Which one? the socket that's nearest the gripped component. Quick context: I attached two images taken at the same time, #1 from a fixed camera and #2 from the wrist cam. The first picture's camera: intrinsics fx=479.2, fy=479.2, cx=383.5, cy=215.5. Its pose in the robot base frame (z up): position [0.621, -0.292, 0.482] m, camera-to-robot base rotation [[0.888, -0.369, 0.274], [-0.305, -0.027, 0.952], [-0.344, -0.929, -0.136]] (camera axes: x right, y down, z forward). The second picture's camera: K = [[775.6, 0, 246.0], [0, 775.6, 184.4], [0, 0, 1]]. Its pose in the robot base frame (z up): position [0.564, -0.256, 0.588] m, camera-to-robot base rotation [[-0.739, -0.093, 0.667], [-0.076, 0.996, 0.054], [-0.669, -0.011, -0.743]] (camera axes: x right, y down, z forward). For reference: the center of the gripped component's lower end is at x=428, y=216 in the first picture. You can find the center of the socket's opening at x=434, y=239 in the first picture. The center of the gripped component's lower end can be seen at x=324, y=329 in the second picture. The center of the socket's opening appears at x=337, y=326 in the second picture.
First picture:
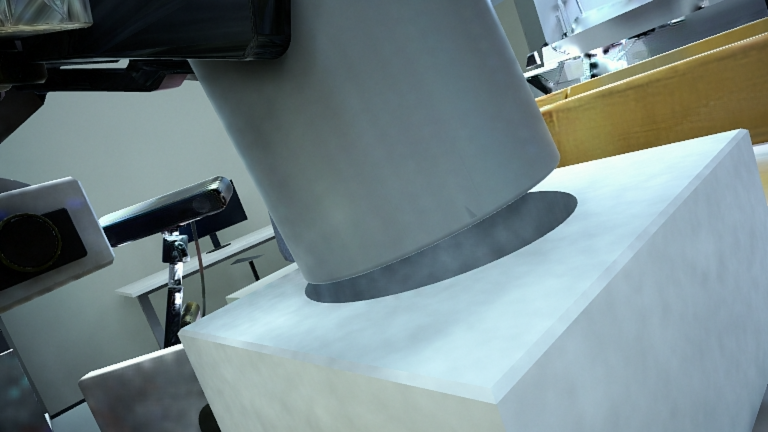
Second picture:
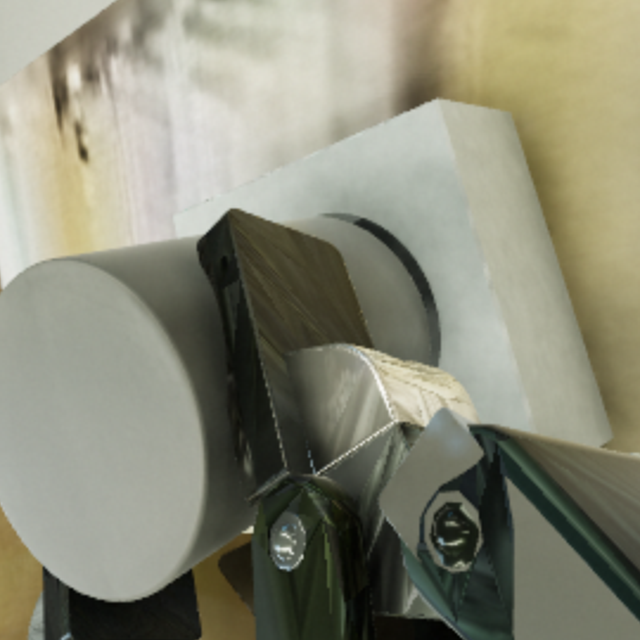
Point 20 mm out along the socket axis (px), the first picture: x=391, y=119
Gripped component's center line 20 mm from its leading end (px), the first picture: x=371, y=101
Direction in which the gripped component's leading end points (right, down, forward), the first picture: [0.45, 0.89, 0.11]
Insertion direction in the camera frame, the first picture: [0.34, 0.93, 0.14]
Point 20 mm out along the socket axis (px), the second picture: x=270, y=340
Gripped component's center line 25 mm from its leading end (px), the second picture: x=245, y=360
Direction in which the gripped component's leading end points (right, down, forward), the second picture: [0.59, -0.05, 0.80]
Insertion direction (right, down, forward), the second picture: [0.67, 0.01, 0.74]
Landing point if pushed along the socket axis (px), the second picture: x=335, y=326
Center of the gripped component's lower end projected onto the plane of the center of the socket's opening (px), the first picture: x=436, y=238

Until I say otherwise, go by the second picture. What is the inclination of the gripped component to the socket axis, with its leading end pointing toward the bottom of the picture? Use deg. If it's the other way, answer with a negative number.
-5

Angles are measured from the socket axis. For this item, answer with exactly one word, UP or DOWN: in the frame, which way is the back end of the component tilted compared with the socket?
DOWN

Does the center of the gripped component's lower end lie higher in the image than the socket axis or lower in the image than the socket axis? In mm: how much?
0 mm

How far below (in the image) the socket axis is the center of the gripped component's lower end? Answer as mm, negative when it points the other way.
0

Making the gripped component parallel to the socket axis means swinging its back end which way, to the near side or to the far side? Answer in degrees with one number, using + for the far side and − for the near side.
+4

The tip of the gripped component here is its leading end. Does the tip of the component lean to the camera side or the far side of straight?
It leans to the far side, by 4°.

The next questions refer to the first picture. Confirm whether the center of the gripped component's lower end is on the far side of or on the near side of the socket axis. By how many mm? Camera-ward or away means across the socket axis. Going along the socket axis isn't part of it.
0 mm

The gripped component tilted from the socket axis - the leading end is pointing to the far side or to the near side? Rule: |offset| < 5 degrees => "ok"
ok
